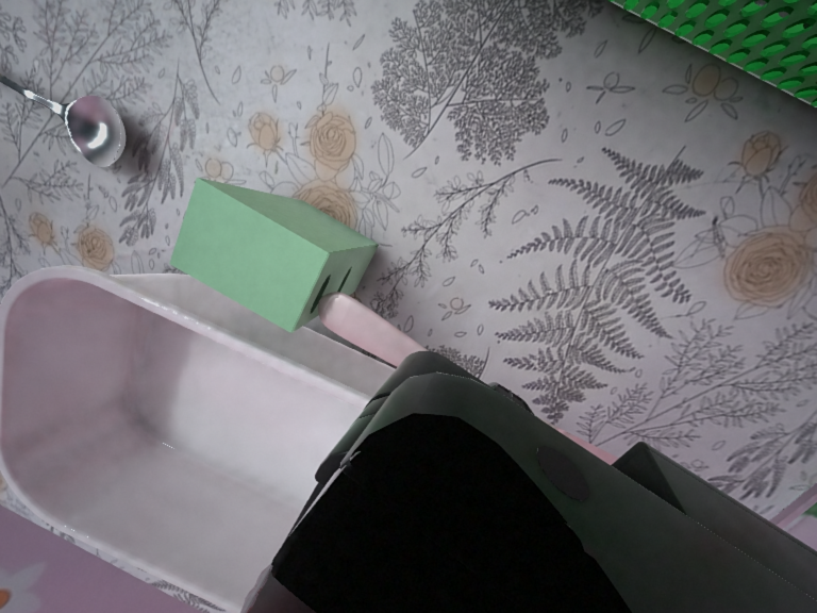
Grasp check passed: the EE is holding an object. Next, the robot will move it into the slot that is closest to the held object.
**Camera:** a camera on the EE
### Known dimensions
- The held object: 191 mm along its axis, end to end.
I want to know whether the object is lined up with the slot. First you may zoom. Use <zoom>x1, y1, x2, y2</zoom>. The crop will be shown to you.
<zoom>280, 220, 440, 380</zoom>
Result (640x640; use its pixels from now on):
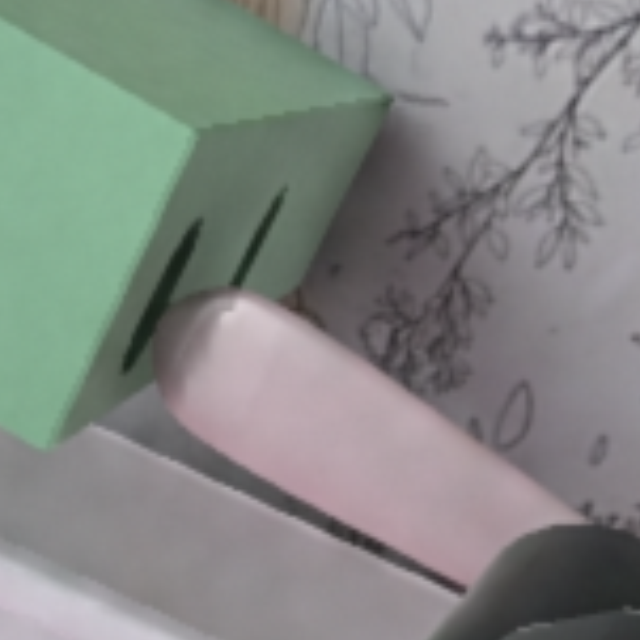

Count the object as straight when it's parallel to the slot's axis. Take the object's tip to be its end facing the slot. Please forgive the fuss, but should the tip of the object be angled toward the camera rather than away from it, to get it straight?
Yes

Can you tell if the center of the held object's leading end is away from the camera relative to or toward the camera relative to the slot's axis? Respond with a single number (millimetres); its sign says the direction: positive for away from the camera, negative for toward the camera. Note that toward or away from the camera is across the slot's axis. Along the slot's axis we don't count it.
-0.1
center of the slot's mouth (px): (160, 297)
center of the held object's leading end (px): (158, 323)
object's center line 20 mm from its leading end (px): (333, 429)
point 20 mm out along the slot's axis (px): (338, 399)
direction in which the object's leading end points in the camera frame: [-0.86, -0.51, 0.04]
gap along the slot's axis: 1.1 mm
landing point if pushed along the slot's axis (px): (148, 317)
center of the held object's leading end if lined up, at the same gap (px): (171, 303)
